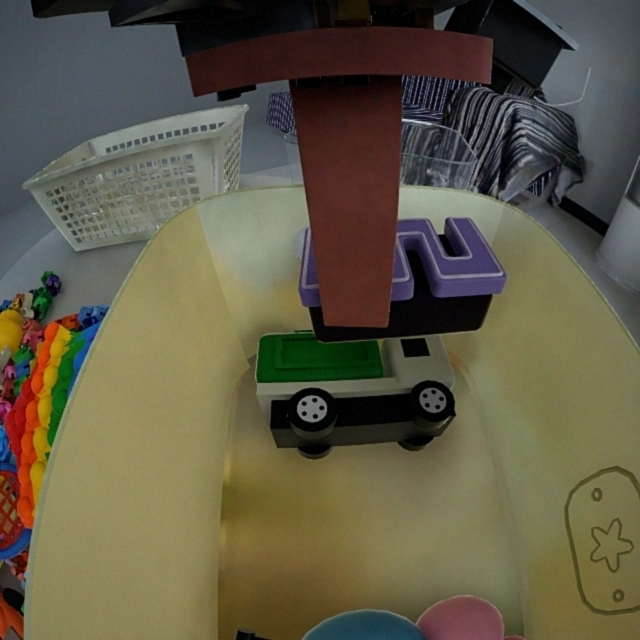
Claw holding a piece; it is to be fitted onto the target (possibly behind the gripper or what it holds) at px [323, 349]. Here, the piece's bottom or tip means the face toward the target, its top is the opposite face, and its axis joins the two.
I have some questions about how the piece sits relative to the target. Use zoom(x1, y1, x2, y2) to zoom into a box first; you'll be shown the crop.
zoom(250, 160, 560, 470)
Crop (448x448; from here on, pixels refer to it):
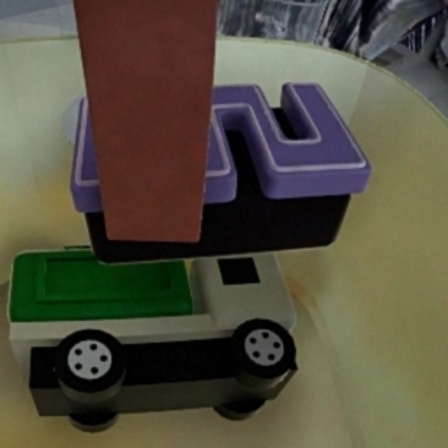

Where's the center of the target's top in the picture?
[106, 273]

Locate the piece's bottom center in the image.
[210, 210]

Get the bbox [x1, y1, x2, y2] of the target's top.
[34, 247, 181, 301]

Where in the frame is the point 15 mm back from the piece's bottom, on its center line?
[212, 169]

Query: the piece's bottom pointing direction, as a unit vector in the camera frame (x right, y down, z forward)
[0.14, 0.68, 0.72]

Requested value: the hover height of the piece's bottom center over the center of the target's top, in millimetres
26.3 mm

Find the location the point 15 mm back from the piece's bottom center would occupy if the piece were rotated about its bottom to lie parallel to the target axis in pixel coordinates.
[219, 169]

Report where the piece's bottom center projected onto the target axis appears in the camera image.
[106, 214]

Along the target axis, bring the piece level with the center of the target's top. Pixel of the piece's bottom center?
[196, 269]

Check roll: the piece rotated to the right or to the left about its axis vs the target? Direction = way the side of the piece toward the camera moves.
left

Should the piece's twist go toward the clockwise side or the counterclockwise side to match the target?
counterclockwise

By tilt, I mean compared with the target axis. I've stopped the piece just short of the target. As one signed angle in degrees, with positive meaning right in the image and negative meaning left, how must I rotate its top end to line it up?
7°

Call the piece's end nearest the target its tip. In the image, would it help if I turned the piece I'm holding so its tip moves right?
No

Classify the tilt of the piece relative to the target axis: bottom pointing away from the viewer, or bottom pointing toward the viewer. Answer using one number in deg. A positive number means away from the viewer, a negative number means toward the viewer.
1

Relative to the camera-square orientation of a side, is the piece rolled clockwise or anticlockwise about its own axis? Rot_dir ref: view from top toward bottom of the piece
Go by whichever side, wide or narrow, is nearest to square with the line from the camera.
anticlockwise

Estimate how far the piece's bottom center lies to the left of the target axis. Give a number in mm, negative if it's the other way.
-28.5

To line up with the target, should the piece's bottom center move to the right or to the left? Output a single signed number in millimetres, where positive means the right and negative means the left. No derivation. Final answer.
-28.5

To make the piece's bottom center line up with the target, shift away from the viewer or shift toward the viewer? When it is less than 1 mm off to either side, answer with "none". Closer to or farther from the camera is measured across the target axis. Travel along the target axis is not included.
toward

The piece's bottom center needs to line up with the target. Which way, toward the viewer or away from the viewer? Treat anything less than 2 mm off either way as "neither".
toward
